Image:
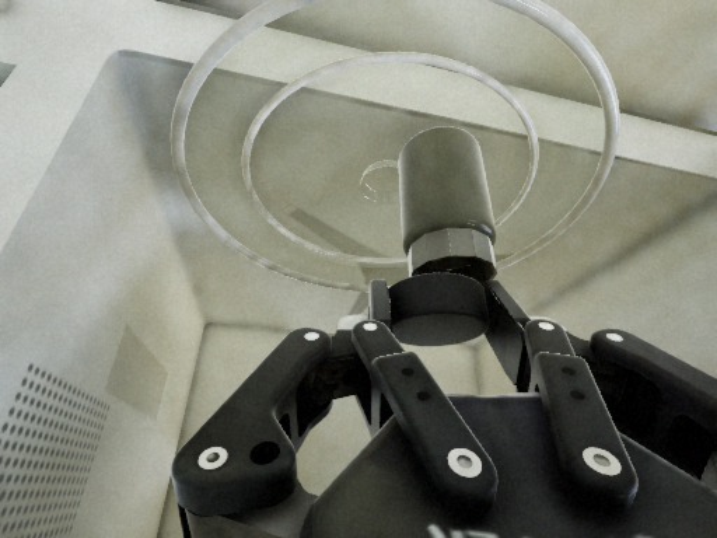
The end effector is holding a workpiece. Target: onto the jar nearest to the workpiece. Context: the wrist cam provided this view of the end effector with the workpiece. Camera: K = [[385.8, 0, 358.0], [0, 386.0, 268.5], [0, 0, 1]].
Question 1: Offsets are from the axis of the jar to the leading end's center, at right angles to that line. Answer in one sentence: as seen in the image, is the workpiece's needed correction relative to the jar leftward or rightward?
Its needed correction is rightward.
